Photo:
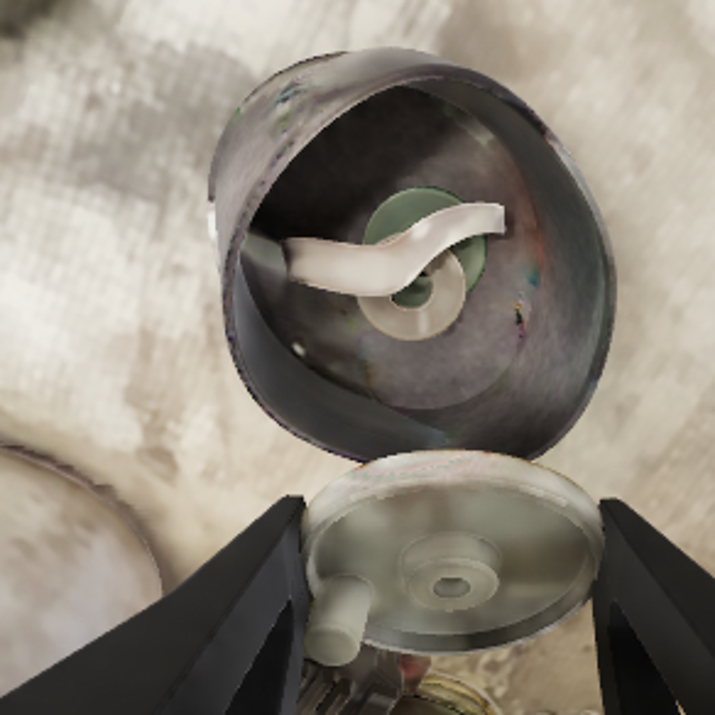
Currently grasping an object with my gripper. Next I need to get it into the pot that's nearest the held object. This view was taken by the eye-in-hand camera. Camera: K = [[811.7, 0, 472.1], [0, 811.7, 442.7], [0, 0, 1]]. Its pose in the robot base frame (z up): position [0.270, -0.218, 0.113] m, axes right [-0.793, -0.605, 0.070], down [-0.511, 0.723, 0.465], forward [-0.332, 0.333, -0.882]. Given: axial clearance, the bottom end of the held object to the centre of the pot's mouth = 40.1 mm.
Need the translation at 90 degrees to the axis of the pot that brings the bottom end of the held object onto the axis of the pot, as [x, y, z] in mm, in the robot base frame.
[15.4, -18.2, 0.0]

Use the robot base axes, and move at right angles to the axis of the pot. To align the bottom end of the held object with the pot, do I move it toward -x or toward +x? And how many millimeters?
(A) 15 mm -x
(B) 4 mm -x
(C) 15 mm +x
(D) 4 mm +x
C

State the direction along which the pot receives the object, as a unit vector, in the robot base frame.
[0.00, 0.00, -1.00]

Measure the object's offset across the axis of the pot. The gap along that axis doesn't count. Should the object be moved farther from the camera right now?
No

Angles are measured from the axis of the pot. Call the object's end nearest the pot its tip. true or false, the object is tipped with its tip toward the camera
true

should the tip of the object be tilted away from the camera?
yes

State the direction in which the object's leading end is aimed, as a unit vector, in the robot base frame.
[0.17, -0.27, -0.95]

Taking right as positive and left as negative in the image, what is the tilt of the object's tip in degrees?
2.6°

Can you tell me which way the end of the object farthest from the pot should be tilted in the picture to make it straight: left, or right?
Right

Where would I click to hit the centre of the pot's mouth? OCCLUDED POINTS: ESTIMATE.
(432, 302)

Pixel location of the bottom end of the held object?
(451, 544)

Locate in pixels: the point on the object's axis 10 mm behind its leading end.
(453, 603)

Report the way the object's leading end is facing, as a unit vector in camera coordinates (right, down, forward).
[-0.04, -0.72, 0.69]

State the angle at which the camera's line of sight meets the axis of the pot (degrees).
18.0

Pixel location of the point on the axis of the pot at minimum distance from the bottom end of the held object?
(440, 397)

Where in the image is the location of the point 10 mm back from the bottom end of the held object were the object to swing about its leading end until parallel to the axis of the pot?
(455, 587)

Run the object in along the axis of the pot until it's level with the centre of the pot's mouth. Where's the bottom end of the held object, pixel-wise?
(441, 423)
